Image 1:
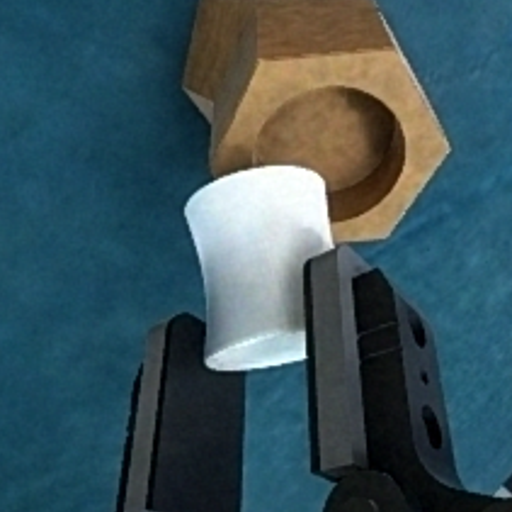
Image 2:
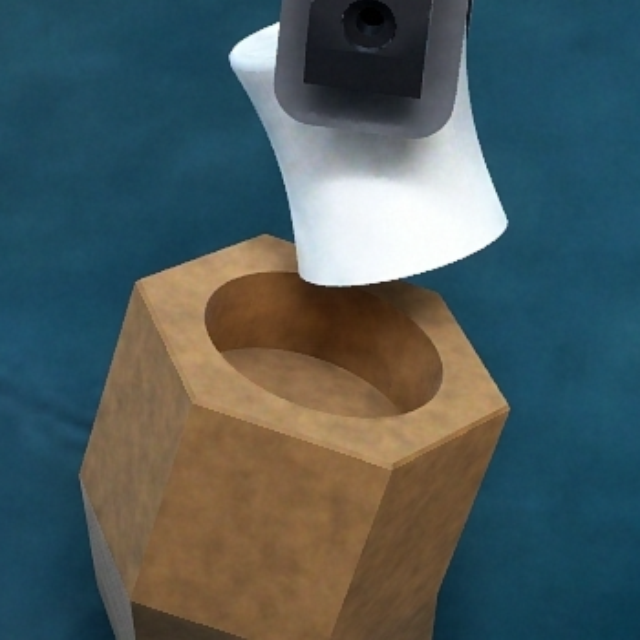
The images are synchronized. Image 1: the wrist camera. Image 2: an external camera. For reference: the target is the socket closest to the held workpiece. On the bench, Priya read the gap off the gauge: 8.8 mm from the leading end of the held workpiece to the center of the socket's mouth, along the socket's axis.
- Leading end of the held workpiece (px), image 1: [255, 201]
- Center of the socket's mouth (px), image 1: [329, 160]
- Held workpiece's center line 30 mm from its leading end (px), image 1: [287, 346]
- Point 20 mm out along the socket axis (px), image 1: [340, 216]
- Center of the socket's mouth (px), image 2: [325, 342]
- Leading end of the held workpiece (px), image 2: [403, 245]
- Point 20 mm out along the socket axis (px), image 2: [369, 213]
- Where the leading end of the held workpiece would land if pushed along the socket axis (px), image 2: [384, 299]
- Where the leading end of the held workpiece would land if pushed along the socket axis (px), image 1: [255, 178]

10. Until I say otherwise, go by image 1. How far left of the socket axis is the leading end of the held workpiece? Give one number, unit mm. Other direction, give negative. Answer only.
16

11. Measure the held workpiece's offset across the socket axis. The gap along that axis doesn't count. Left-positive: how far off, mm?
16 mm

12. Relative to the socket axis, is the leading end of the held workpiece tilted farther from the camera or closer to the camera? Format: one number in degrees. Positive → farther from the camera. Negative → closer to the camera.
-33

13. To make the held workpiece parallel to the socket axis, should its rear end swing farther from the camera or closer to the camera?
Closer

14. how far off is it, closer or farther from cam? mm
farther, 2 mm

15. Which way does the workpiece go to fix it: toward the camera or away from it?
Toward the camera, 2 mm.

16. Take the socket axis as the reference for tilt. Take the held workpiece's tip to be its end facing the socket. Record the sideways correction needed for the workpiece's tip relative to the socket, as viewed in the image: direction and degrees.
Right, 7°

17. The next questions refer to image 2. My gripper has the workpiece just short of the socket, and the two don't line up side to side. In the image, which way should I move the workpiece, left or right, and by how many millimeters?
Left, 5 mm

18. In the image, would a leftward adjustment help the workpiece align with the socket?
Yes
